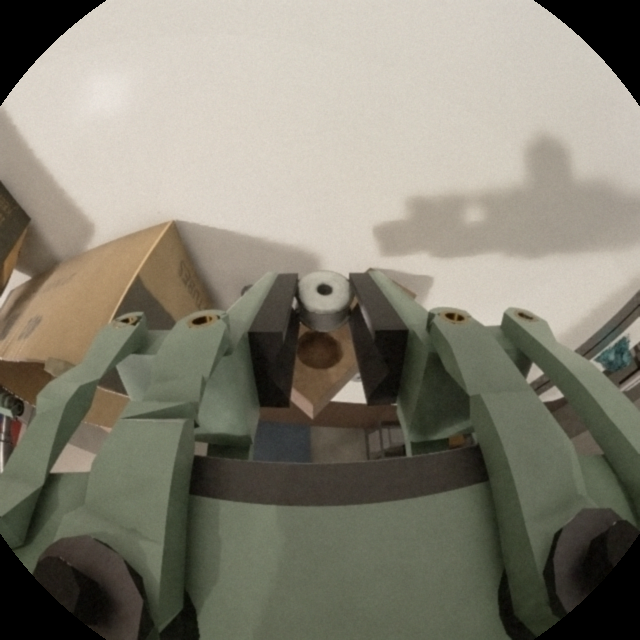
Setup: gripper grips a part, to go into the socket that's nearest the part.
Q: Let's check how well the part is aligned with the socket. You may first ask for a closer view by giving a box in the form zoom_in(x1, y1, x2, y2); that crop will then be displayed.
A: zoom_in(240, 260, 380, 400)
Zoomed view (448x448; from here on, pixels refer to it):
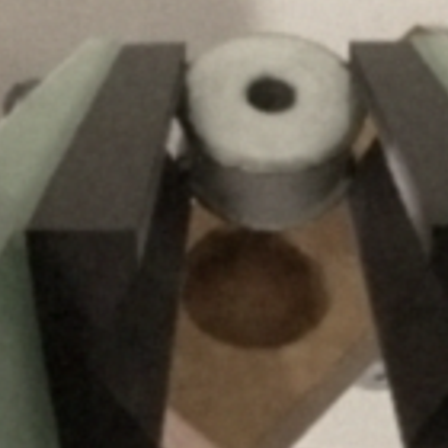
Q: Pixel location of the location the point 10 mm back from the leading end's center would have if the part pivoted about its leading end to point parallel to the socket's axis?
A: (270, 102)
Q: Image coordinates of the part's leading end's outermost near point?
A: (261, 233)
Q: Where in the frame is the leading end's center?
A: (266, 160)
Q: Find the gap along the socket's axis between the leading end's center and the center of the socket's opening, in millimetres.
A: 31.6 mm
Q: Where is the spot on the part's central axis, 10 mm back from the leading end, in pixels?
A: (270, 103)
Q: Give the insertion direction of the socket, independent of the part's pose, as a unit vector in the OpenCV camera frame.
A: [-0.03, 0.63, 0.78]
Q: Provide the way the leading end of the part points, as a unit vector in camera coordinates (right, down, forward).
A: [-0.03, 0.61, 0.79]
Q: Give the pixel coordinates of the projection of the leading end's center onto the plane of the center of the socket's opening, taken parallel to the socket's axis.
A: (257, 297)
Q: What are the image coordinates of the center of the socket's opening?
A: (256, 281)
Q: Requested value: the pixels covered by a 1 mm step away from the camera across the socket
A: 5.4
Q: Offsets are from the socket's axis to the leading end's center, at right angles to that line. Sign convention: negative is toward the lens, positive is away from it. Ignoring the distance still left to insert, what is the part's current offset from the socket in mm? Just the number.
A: -2.9
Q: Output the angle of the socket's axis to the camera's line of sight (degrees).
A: 33 degrees
